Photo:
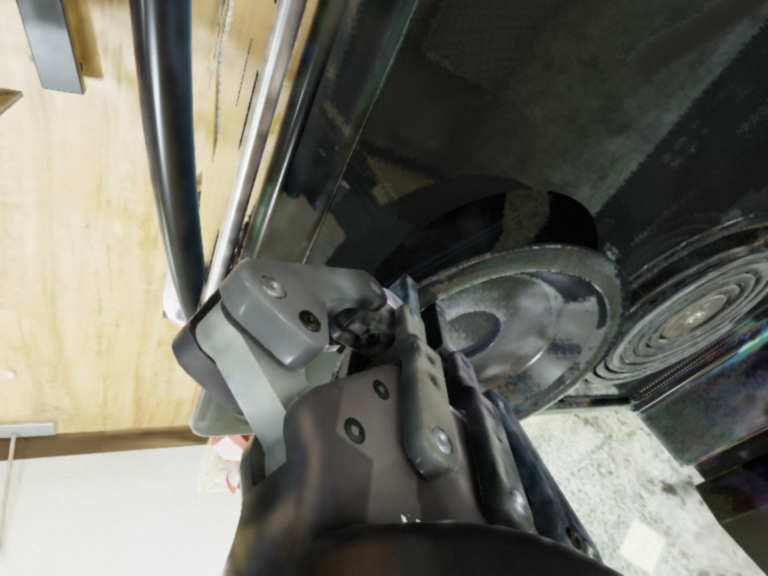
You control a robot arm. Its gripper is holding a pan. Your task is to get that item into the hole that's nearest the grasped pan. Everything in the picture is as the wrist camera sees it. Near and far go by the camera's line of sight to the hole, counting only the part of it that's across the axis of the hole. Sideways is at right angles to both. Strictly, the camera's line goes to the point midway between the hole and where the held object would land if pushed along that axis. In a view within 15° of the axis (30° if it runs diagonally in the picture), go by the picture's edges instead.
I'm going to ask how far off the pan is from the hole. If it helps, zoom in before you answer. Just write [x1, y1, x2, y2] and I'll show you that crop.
[230, 60, 670, 500]
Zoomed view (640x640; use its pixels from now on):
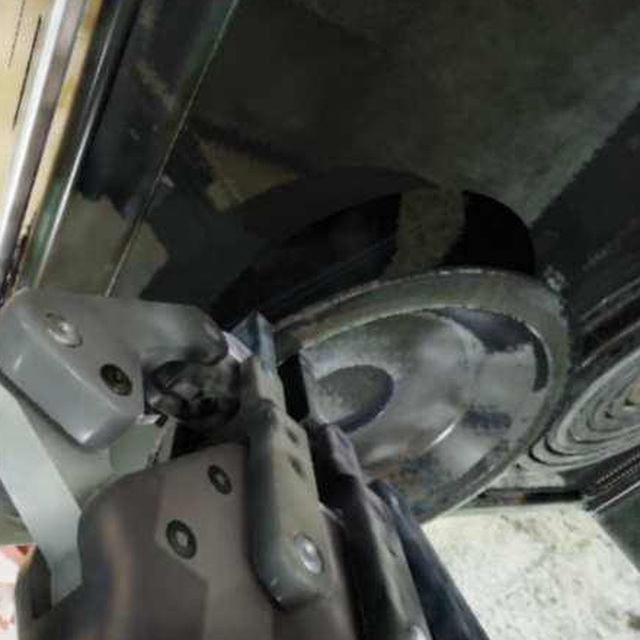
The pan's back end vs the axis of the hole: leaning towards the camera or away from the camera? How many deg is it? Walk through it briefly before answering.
Leading end at [338, 396]
30 mm back along its center line: [365, 448]
If it were straight, that would be at [368, 450]
The difference has a component of 2.8 px towards the camera
At about 0.99 px/mm, that's 2.8 / 0.99 = 2.8 mm
Its back end leans asin(2.8 / 30) = 5° that way, so its leading end points away from the camera
So: 5 degrees towards
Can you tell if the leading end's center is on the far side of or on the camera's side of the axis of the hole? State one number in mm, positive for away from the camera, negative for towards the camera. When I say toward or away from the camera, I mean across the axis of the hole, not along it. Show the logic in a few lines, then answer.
Leading end at [338, 396], hole at [357, 356]
Gap along the axis ≈ 7.5 mm
Pushed straight in, it lands at [331, 384]
Its miss has a component of 12.3 px away from the camera
Scale that way ≈ 1.15 px/mm
Offset = 12.3 / 1.15 = 10.7 mm
So: 10.7
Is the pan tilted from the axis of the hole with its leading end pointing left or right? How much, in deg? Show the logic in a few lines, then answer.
Leading end at [338, 396]
30 mm back along its center line: [365, 448]
If it were straight, that would be at [368, 450]
The difference has a component of 1.2 px left
At about 2.35 px/mm, that's 1.2 / 2.35 = 0.5 mm
Its back end leans asin(0.5 / 30) = 1° that way, so its leading end points right
So: 1 degree right
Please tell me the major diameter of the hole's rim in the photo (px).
396
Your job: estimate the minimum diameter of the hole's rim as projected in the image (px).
218
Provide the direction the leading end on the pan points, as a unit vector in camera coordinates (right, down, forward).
[-0.23, -0.65, 0.72]
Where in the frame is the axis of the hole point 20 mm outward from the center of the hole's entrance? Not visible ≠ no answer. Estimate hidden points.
[378, 389]
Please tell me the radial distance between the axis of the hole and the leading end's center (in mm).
20.1
